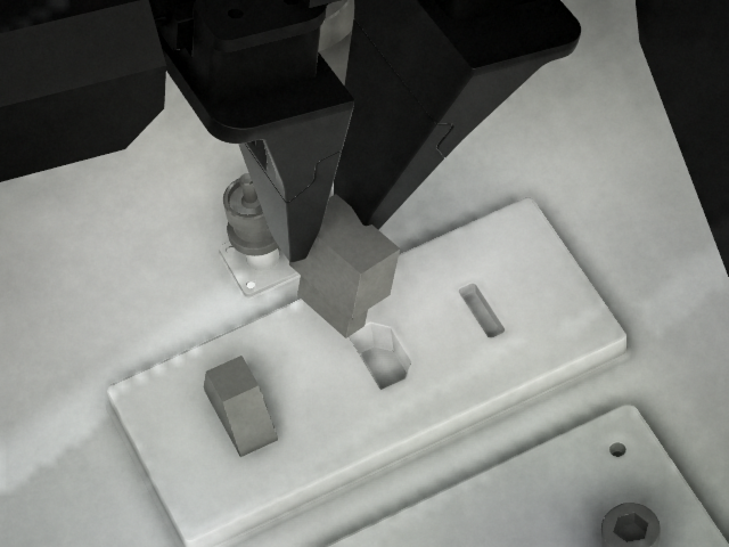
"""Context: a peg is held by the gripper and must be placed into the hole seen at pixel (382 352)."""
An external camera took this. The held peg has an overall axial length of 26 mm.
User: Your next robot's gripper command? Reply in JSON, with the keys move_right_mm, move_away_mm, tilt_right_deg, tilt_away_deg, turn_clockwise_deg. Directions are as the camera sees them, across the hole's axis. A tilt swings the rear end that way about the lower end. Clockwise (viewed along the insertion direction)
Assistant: {"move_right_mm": 9.6, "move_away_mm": 4.7, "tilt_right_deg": -13, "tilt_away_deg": -4, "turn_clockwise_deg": 0}

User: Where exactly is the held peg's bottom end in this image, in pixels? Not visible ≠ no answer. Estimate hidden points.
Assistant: (333, 308)

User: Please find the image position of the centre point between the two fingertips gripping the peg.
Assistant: (316, 244)

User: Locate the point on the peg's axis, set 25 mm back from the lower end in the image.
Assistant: (347, 235)

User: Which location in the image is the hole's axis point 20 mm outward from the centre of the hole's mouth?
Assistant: (375, 304)

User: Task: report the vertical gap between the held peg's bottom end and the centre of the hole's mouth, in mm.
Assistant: 27.8 mm

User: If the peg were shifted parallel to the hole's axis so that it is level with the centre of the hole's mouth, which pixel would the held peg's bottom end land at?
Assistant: (345, 374)
